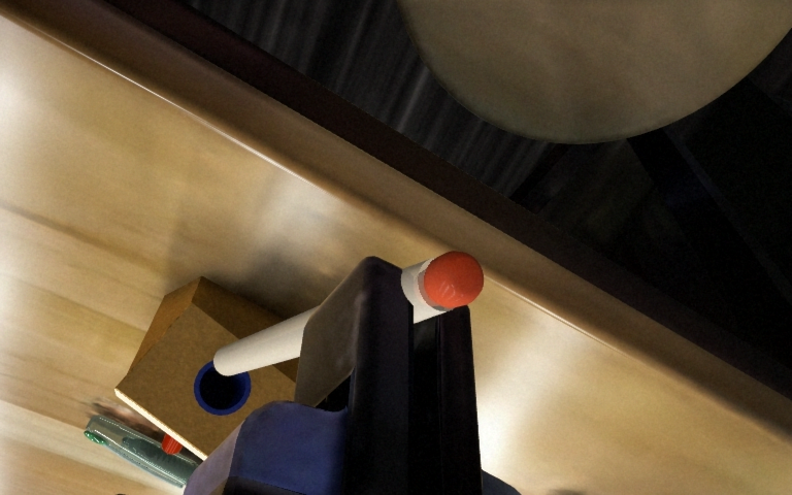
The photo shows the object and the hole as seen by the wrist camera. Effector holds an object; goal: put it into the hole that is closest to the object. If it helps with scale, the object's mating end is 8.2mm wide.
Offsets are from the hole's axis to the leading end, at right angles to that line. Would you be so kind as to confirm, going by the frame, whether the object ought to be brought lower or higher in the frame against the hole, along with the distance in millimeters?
Lower, 6 mm
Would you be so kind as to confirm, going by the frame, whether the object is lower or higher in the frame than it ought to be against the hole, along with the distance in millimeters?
Higher, 6 mm
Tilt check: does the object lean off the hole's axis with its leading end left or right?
left
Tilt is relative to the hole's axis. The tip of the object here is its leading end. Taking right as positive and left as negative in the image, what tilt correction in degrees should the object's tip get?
8.1°
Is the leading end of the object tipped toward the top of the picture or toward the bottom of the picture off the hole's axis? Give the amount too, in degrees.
up, 0.4°
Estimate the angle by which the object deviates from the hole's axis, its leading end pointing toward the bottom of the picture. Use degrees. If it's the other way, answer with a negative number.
-0.4
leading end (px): [213, 366]
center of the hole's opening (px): [222, 386]
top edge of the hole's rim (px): [224, 363]
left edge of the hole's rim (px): [199, 385]
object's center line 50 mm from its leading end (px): [270, 345]
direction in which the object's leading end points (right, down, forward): [-0.50, 0.25, 0.83]
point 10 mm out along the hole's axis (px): [227, 383]
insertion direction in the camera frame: [-0.37, 0.27, 0.89]
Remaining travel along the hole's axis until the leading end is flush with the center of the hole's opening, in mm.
Hard to tell when looking along the axis: probably 0 to 20 mm. A side view would help.
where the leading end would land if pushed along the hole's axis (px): [212, 367]
